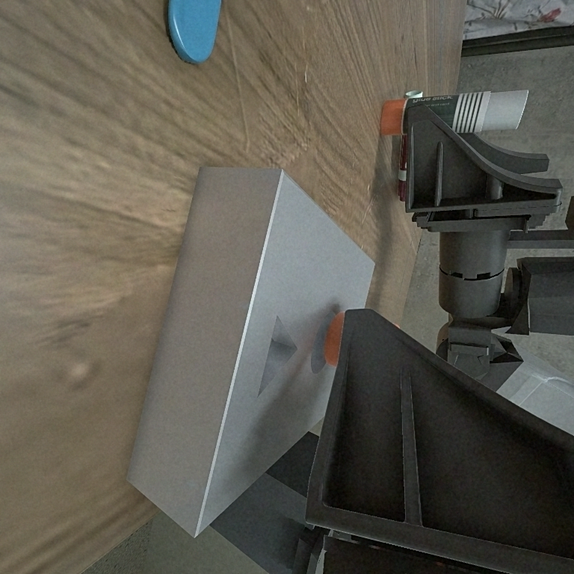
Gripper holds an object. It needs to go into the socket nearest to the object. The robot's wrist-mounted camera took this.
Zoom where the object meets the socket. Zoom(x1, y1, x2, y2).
zoom(260, 280, 400, 420)
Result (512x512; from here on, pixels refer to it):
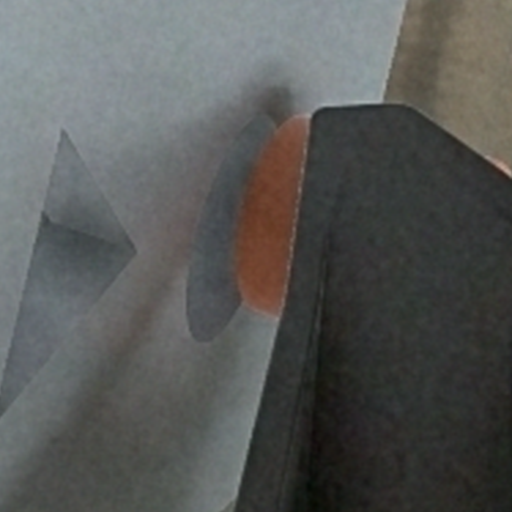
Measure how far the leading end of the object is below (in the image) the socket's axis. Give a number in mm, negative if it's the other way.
-3.9
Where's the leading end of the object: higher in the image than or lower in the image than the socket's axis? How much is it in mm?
3.9 mm higher
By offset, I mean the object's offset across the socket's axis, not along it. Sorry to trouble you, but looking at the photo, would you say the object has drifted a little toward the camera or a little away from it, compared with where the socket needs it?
away
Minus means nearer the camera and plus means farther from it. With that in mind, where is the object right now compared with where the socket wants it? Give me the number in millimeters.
+3.7 mm
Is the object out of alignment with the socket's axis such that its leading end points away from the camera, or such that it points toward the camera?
away
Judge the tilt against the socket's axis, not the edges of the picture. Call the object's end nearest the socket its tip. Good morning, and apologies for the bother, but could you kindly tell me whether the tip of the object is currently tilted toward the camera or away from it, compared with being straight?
Away
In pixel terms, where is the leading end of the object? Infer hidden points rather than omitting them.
(284, 212)
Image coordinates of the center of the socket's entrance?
(237, 228)
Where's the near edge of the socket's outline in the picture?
(200, 218)
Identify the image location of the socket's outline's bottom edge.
(203, 343)
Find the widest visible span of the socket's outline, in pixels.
237
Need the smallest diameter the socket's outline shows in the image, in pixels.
69
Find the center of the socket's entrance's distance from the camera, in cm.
14.2 cm
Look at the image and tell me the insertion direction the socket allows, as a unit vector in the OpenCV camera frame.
[-0.86, -0.21, 0.46]
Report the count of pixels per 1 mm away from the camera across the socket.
2.2
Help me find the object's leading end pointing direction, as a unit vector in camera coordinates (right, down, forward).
[-0.81, -0.17, 0.57]
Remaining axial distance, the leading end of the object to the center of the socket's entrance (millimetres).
4.5 mm
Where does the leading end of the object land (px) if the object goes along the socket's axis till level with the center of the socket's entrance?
(252, 202)
